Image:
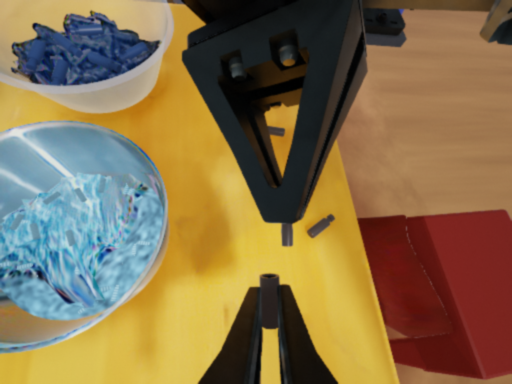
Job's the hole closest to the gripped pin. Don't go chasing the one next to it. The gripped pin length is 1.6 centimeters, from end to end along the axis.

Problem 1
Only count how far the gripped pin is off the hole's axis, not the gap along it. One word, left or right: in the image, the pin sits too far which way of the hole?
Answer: right
